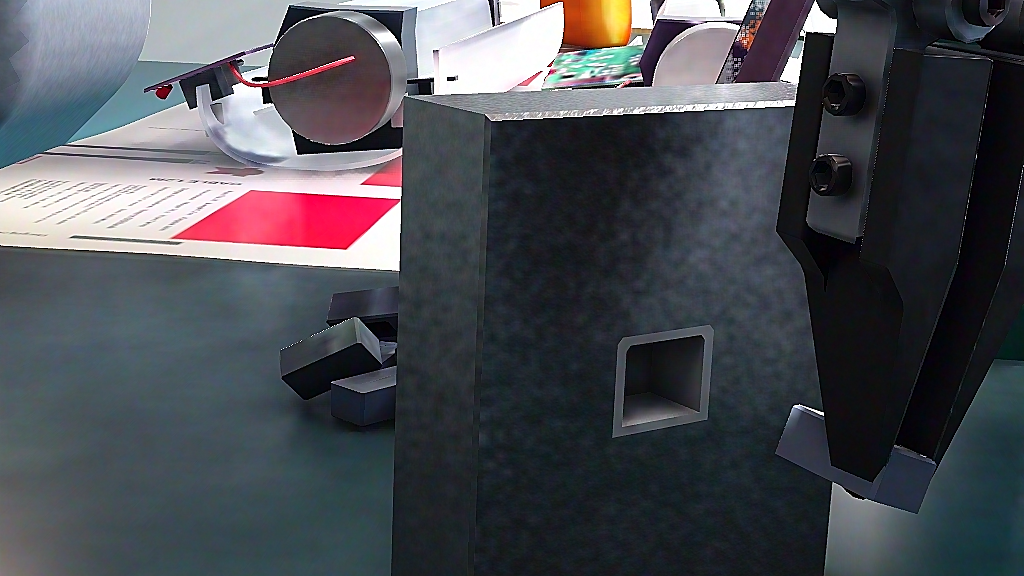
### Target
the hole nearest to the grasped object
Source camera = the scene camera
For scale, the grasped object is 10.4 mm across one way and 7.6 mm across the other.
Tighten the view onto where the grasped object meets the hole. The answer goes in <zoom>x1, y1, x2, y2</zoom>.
<zoom>564, 116, 1024, 576</zoom>
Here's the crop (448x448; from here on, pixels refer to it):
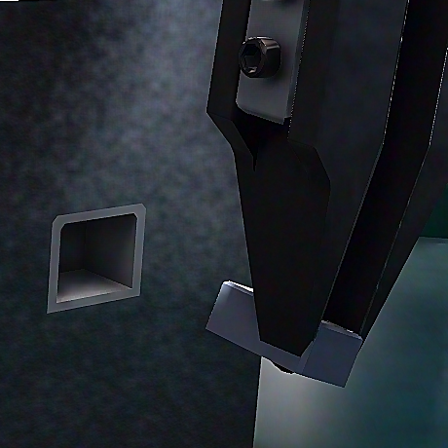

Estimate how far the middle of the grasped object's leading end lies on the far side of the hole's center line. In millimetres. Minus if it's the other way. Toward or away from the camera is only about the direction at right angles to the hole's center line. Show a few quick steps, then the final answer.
Leading end at [236, 310], hole at [97, 257]
Gap along the axis ≈ 19.7 mm
Pushed straight in, it lands at [145, 274]
Its miss has a component of 51.4 px farther from the camera
Scale that way ≈ 4.65 px/mm
Offset = 51.4 / 4.65 = 11.1 mm
Final answer: 11.1

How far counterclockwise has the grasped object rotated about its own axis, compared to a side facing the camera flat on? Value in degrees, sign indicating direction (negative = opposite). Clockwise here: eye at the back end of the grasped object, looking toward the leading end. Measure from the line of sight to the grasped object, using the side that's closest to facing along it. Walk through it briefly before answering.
Across its leading end, its midline runs from [226, 334] to [245, 286]
Square to the camera, that would run from [225, 334] to [247, 286]
So it's rolled about 5° counterclockwise
Final answer: 5

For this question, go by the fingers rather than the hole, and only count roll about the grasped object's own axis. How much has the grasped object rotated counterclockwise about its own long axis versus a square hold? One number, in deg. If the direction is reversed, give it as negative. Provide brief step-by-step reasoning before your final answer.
Across its leading end, its midline runs from [226, 334] to [245, 286]
Square in the fingers, that would run from [232, 335] to [239, 285]
So it's rolled about 18° clockwise
Final answer: -18

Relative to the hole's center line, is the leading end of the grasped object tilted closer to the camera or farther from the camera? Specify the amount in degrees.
2° farther

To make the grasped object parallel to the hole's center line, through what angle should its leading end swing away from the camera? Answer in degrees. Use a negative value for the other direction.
-2

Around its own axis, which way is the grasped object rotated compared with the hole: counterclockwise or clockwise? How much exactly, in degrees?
21° clockwise

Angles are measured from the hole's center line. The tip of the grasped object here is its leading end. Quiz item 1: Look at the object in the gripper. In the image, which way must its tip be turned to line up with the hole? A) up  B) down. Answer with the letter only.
B

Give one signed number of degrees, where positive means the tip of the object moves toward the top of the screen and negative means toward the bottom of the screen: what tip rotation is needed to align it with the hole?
-3

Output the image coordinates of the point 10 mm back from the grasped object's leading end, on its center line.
[283, 332]

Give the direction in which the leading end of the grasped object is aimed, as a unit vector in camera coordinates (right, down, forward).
[-0.52, -0.24, 0.82]

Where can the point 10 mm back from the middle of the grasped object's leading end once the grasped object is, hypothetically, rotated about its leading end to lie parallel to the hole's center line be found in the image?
[287, 330]
